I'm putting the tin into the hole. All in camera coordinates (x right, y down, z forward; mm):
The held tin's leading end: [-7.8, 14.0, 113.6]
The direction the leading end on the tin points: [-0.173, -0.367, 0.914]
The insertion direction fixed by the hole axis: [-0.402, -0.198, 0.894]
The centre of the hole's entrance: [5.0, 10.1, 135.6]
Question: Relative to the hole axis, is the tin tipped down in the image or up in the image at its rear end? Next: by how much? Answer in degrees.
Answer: Down, 9°
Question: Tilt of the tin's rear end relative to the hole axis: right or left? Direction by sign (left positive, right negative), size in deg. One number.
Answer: +13
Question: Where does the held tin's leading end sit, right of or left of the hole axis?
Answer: Left
